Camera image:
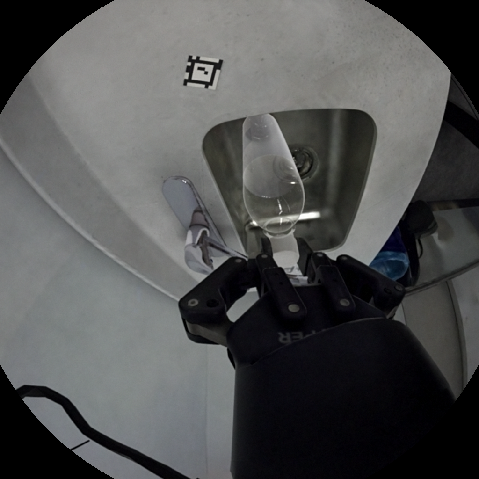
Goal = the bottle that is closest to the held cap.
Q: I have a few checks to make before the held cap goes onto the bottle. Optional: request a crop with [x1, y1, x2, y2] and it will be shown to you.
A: [240, 160, 340, 260]
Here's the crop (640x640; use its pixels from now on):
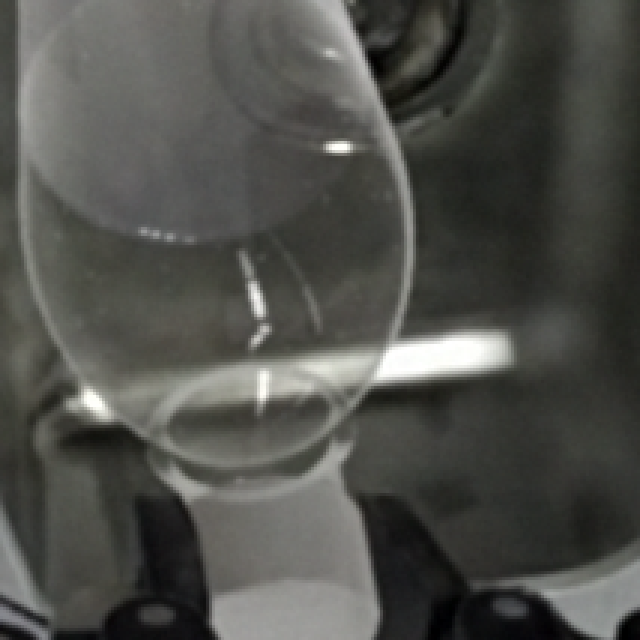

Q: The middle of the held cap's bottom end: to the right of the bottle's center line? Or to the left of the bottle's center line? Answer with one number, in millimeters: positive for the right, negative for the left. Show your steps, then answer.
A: Leading end at x=264, y=539, bottle at x=252, y=443
Gap along the axis ≈ 17.7 mm
Pushed straight on, it lands at x=251, y=444
Its miss has a component of 1.0 px to the left
Scale that way ≈ 6.4 px/mm
Offset = 1.0 / 6.4 = 0.2 mm
Answer: -0.2

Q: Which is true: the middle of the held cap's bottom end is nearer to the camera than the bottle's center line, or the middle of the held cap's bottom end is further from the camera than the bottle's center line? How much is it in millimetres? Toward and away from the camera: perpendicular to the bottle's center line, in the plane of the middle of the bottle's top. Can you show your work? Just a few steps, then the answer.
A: Leading end at x=264, y=539, bottle at x=252, y=443
Gap along the axis ≈ 17.7 mm
Pushed straight on, it lands at x=251, y=444
Its miss has a component of 0.1 px further from the camera
Scale that way ≈ 3.83 px/mm
Offset = 0.1 / 3.83 = 0.0 mm
Answer: 0.0 mm

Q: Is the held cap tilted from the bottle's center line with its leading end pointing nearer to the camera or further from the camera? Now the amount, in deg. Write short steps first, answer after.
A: Leading end at x=264, y=539
10 mm back along its center line: x=272, y=596
If it were straight, that would be at x=272, y=599
The difference has a component of 2.3 px nearer to the camera
At about 3.41 px/mm, that's 2.3 / 3.41 = 0.7 mm
Its back end leans asin(0.7 / 10) = 4° that way, so its leading end points further from the camera
Answer: 4° further
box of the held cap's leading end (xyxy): [165, 475, 363, 596]
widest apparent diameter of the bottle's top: 212 px
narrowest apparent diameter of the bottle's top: 127 px
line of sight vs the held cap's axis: 54°
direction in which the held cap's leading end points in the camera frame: [0.02, -0.79, 0.62]
